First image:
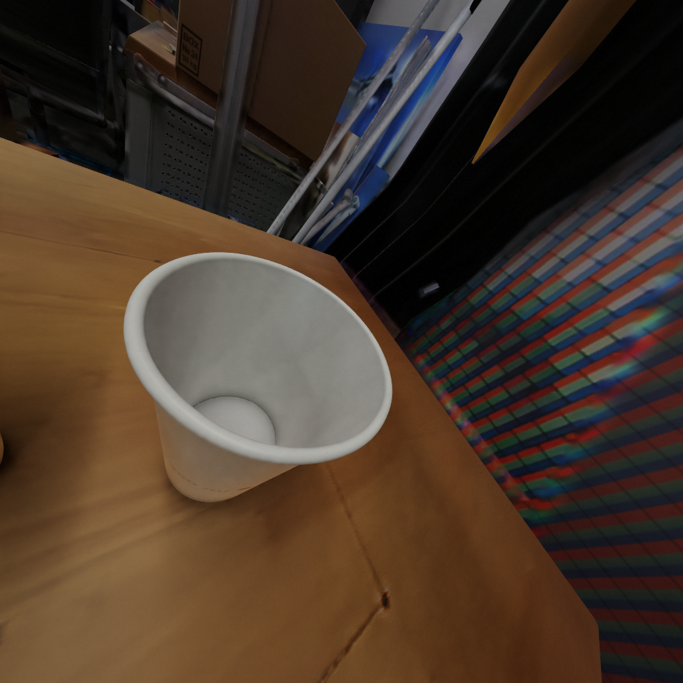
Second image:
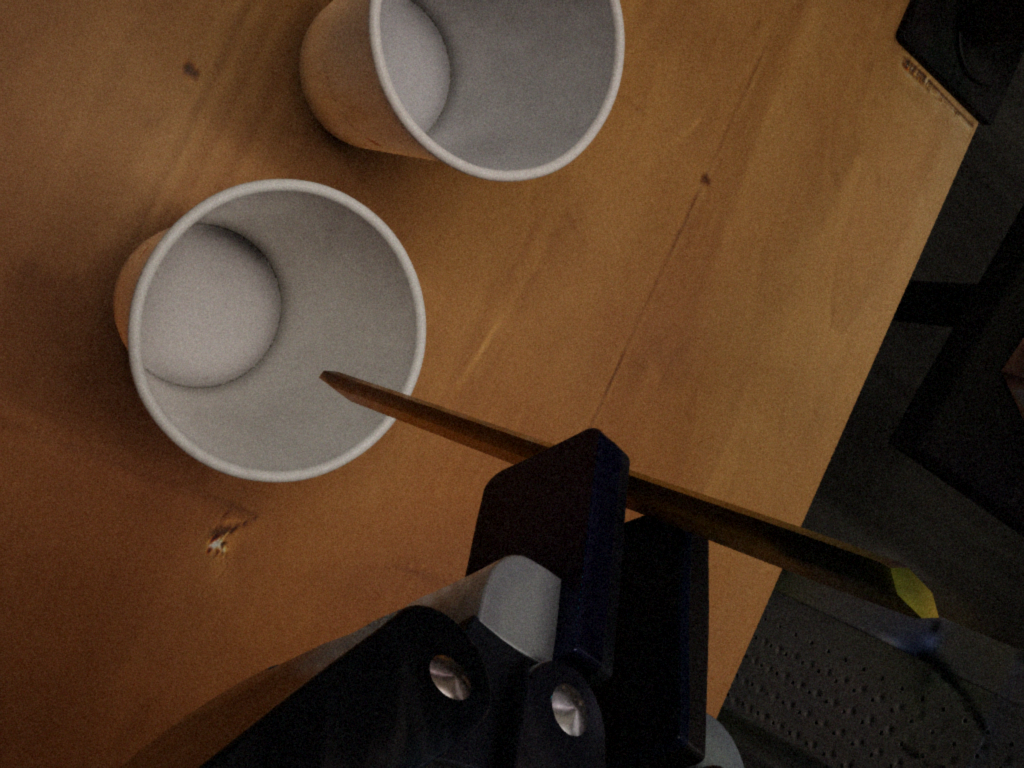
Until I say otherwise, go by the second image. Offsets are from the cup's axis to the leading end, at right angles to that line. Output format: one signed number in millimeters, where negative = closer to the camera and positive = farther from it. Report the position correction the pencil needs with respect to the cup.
11
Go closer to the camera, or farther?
Farther.
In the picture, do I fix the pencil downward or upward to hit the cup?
Fix it upward in the picture.
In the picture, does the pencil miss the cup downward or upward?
It misses downward in the picture.
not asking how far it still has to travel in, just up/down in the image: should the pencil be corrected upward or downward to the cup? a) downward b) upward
b
